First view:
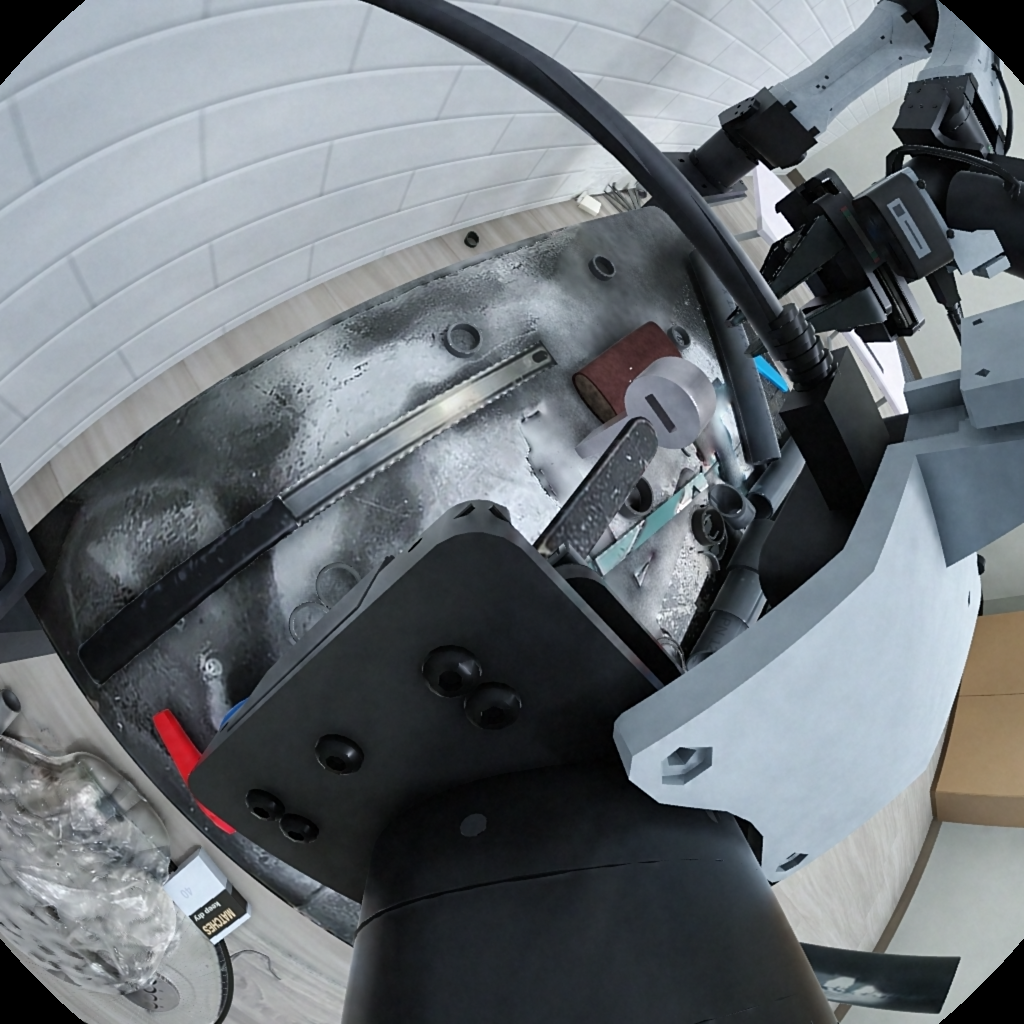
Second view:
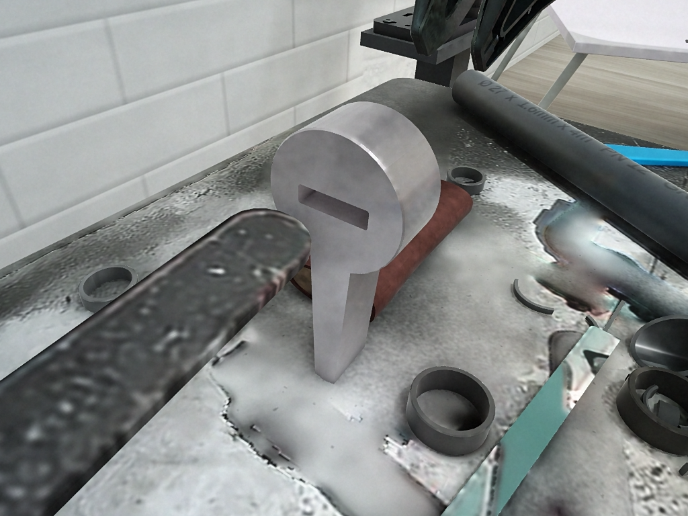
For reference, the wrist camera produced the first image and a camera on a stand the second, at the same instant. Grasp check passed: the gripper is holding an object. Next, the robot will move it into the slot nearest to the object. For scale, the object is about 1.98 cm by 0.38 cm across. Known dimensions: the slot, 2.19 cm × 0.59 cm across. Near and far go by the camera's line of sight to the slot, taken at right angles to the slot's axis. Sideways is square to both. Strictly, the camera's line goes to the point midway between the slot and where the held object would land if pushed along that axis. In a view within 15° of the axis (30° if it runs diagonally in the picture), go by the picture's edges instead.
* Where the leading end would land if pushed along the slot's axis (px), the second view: (329, 192)
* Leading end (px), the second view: (290, 221)
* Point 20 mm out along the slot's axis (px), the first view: (641, 435)
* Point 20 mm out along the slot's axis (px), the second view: (284, 244)
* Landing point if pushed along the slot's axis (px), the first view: (665, 409)
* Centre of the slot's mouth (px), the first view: (661, 413)

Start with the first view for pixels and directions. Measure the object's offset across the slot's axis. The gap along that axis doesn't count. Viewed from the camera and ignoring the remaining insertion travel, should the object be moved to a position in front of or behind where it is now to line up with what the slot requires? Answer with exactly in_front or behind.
behind

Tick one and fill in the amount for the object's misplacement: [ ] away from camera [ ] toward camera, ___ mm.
Toward camera, 4 mm

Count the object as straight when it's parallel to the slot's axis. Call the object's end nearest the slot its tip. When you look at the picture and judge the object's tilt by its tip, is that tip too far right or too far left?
The tip is too far left.

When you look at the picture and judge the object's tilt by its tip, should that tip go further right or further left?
The tip should go further right.
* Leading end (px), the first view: (650, 426)
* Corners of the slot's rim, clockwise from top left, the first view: (644, 397), (652, 393), (677, 429), (669, 433)

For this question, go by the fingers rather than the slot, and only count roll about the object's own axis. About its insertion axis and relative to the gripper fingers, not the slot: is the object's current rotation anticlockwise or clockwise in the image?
clockwise

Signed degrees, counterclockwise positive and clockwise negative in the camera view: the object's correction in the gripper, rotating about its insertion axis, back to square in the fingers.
8°
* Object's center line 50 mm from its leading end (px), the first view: (598, 499)

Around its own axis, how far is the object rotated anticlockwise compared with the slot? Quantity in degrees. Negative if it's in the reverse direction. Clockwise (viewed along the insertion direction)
-10
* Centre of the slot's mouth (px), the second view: (332, 206)
